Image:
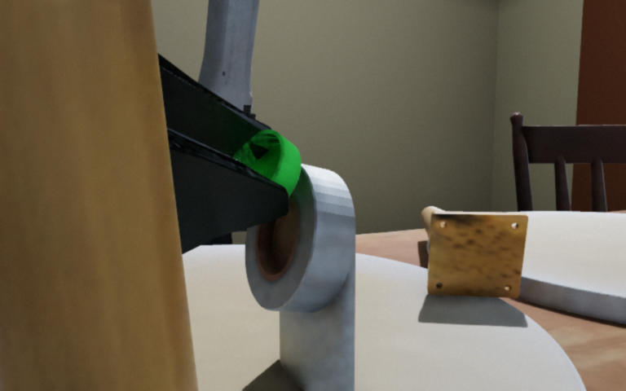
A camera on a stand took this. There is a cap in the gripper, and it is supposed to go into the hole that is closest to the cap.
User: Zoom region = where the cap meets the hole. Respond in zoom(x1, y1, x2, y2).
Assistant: zoom(150, 80, 430, 360)
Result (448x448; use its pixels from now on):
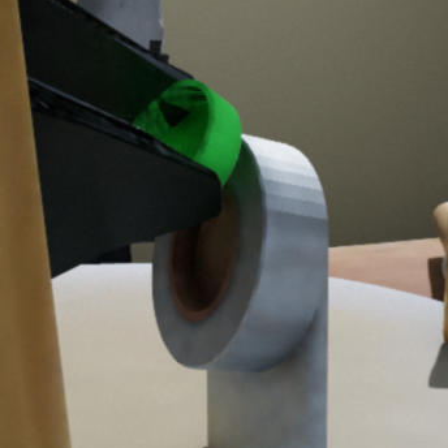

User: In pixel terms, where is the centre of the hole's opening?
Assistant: (200, 247)

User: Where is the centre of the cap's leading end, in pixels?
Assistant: (197, 158)

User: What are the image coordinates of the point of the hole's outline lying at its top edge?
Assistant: (212, 183)

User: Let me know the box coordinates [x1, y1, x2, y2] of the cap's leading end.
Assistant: [153, 102, 245, 217]

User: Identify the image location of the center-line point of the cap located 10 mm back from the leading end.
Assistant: (169, 141)

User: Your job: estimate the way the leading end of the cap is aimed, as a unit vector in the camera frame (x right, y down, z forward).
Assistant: [0.63, 0.41, 0.66]

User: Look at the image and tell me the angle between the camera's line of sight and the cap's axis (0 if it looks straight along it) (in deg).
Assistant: 54°

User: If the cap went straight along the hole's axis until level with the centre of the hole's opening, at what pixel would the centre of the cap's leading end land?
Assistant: (215, 162)

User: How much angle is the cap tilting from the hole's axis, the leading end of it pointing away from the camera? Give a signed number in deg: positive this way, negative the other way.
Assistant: 14

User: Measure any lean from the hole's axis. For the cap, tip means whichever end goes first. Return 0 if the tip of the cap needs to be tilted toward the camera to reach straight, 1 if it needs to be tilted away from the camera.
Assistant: 0
